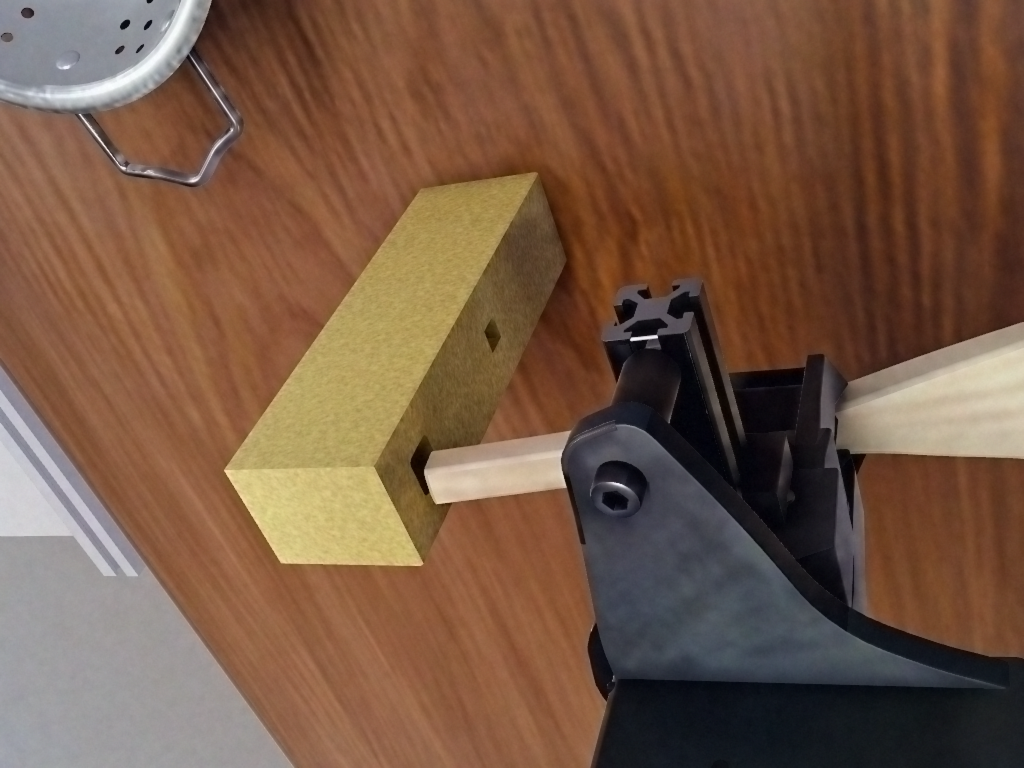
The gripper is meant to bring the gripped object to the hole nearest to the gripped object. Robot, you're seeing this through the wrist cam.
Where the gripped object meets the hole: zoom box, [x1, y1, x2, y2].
[350, 340, 560, 550]
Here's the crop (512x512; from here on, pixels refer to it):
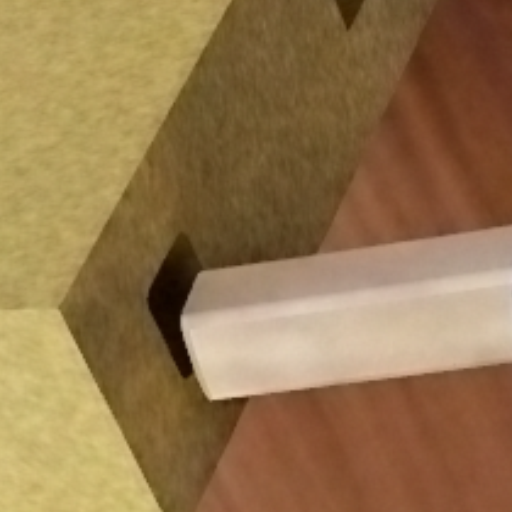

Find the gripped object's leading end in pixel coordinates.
(197, 336)

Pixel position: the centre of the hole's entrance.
(184, 305)

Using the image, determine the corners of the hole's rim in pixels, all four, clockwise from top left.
(182, 225), (222, 311), (186, 385), (143, 298)

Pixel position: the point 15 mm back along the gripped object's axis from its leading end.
(397, 311)

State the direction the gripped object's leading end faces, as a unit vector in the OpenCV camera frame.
[-0.94, 0.14, 0.30]

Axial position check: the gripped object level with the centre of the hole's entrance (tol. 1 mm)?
yes

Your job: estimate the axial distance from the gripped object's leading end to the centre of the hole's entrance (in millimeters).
0.8 mm

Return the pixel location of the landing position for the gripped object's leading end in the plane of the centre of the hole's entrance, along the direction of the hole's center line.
(187, 336)

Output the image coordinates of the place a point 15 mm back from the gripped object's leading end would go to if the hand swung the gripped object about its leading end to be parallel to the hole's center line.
(388, 332)

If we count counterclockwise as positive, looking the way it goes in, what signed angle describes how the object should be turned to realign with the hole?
7°

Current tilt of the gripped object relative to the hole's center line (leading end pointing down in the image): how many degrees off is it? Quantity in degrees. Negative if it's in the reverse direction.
6

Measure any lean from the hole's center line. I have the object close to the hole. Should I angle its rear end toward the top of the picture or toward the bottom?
Bottom

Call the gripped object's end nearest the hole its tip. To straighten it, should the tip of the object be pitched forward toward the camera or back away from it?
The tip should be pitched back away from the camera.

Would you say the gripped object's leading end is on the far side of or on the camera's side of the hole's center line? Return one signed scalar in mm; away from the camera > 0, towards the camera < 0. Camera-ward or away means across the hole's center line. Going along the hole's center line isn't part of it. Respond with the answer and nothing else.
0.4
